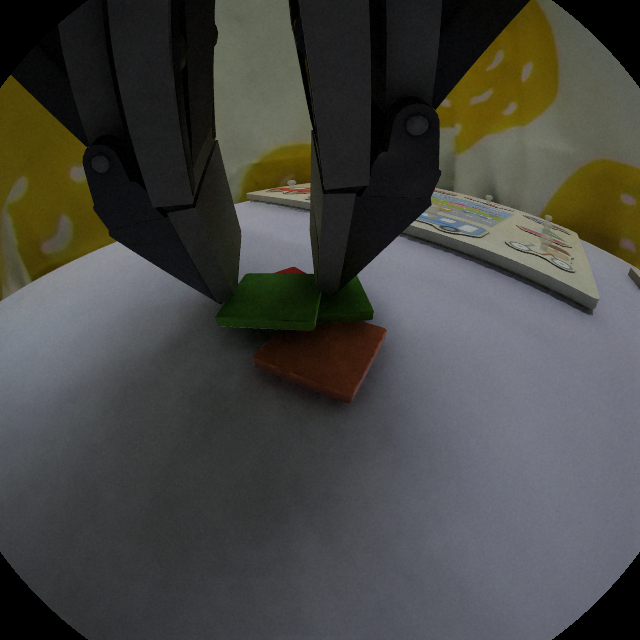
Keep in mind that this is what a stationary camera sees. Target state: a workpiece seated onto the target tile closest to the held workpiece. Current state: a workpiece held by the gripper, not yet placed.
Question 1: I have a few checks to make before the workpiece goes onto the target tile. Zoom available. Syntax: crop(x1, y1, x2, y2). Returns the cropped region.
crop(170, 160, 490, 480)
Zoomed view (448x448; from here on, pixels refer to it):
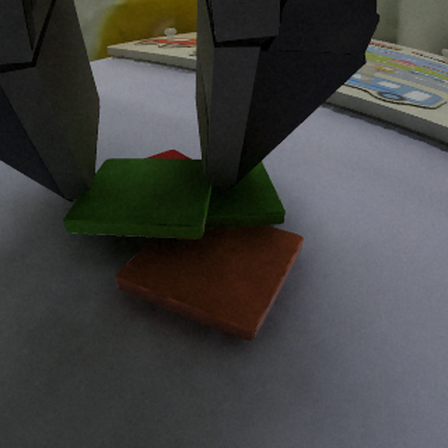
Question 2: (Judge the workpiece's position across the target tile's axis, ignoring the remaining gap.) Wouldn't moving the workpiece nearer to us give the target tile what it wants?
No
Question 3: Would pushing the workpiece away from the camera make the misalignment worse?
No
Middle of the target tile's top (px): (213, 183)
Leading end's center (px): (146, 198)
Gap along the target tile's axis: 0.3 mm
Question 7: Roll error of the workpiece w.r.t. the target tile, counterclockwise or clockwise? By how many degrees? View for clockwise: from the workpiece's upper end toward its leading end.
11 degrees clockwise
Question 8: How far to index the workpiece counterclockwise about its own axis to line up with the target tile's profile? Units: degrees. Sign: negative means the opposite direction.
11
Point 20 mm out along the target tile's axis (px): (212, 93)
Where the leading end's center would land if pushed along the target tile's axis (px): (146, 200)
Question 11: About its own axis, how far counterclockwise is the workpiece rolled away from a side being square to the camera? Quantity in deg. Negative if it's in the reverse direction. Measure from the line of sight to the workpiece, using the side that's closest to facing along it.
-17
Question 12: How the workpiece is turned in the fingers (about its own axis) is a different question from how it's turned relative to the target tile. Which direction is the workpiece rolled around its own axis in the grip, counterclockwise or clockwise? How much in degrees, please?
11 degrees clockwise
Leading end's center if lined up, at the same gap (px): (213, 182)
